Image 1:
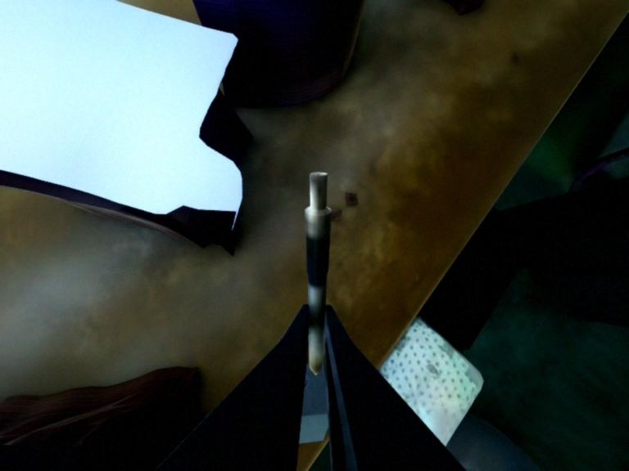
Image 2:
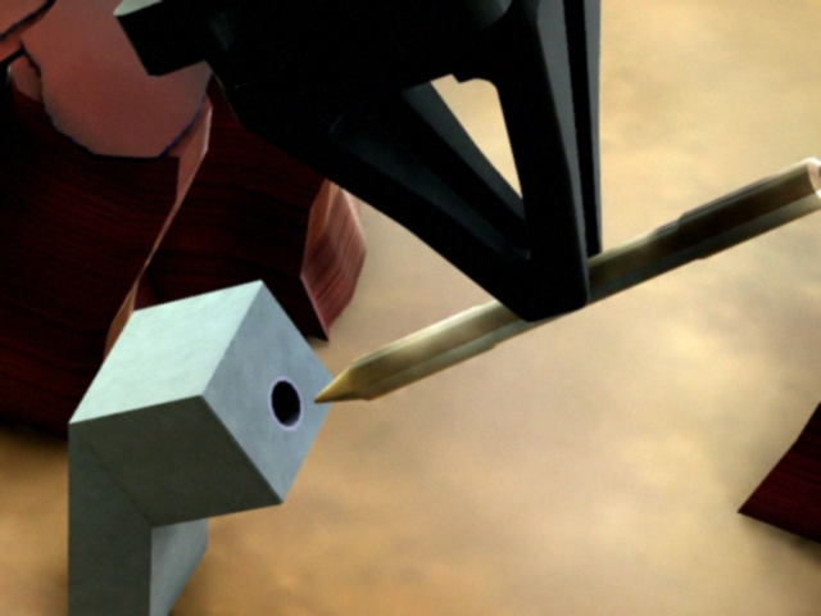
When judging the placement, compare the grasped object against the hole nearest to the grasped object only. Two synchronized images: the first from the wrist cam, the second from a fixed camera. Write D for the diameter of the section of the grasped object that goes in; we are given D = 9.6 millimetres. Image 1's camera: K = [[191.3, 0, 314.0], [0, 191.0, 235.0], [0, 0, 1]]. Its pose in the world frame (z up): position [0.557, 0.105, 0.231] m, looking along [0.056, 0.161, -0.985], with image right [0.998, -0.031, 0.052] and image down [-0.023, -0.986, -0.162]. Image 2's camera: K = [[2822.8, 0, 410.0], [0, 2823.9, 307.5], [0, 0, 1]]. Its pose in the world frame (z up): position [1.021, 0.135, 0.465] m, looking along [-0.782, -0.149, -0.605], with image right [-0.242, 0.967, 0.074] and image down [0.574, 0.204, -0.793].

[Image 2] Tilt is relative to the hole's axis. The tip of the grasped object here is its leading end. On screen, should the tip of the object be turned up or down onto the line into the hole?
up
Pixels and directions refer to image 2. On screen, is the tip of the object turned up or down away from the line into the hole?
down
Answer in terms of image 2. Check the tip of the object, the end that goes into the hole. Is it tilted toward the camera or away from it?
Toward the camera
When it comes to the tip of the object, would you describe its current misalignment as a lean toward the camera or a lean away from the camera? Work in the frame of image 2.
Toward
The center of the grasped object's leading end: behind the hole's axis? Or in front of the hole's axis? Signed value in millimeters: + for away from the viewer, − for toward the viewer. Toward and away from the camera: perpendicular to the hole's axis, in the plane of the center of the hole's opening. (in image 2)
-9.5
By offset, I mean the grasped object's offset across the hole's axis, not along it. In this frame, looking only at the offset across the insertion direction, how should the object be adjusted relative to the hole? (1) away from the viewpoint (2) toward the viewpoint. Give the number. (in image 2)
1
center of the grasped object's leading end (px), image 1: [316, 374]
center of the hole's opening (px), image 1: [301, 380]
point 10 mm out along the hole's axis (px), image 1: [303, 372]
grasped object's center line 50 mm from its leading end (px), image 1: [316, 331]
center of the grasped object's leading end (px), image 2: [315, 401]
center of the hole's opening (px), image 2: [286, 403]
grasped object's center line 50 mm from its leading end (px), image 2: [504, 318]
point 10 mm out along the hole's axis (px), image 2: [321, 396]
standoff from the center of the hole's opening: 15.2 mm
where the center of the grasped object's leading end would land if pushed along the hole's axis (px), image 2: [260, 412]
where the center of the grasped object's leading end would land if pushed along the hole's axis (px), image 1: [312, 387]
